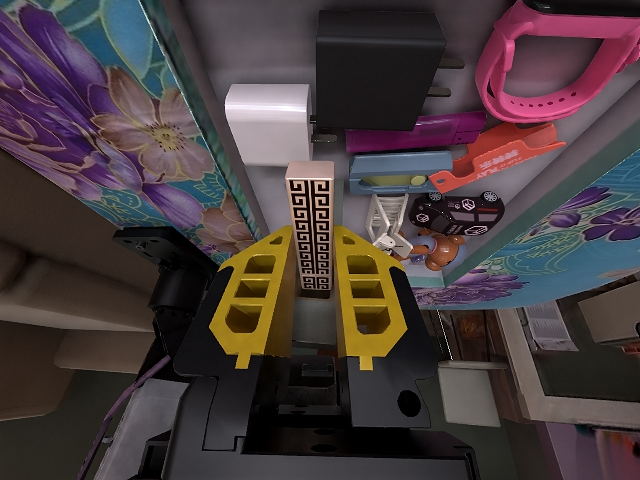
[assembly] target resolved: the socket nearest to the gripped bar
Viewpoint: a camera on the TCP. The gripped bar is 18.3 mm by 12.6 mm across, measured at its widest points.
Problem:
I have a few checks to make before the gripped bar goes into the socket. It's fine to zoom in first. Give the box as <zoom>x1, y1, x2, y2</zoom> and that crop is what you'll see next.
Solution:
<zoom>250, 210, 370, 330</zoom>
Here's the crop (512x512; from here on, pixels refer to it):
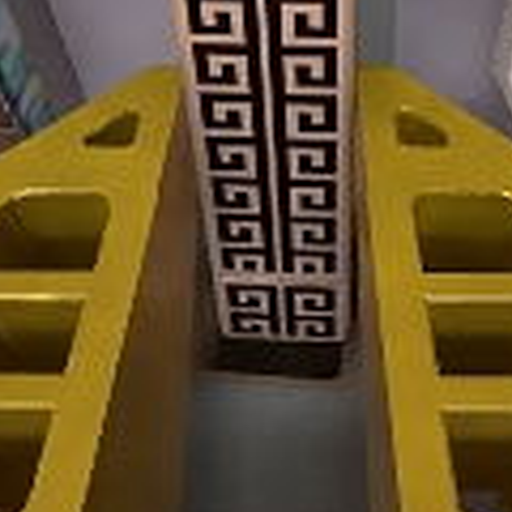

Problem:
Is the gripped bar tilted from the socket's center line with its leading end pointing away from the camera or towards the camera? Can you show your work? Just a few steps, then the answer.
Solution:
If it were straight, the gripped bar would be seen about 19° from end-on
It's seen about 32° from end-on
Its back end leans 32 - 19 = 13° away from the camera, so its leading end points towards the camera
Final answer: Towards

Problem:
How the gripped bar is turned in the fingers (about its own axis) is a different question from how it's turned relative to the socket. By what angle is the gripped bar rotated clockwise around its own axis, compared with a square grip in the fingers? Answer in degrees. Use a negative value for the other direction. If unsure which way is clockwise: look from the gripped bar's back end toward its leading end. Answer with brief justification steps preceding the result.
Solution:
Across its leading end, its midline runs from (225, 303) to (346, 308)
Square in the fingers, that would run from (225, 306) to (346, 306)
So it's rolled about 2° clockwise
Final answer: 2

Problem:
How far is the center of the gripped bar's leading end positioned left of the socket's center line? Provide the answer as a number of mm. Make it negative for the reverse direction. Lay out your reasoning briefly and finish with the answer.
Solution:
Leading end at (285, 306), socket at (273, 324)
Gap along the axis ≈ 3.2 mm
Pushed straight in, it lands at (286, 313)
Its miss has a component of 14.6 px right
Scale that way ≈ 6.72 px/mm
Offset = 14.6 / 6.72 = 2.2 mm
Final answer: -2.2

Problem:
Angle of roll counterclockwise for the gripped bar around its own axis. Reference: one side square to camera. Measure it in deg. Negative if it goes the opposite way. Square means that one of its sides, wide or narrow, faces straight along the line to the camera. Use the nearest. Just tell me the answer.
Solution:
-7
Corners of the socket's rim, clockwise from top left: (209, 271), (347, 281), (340, 381), (196, 370)
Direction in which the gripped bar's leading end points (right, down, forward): [0.02, 0.66, 0.75]
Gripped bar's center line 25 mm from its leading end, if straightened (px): (279, 239)
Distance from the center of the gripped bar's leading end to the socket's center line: 2.6 mm
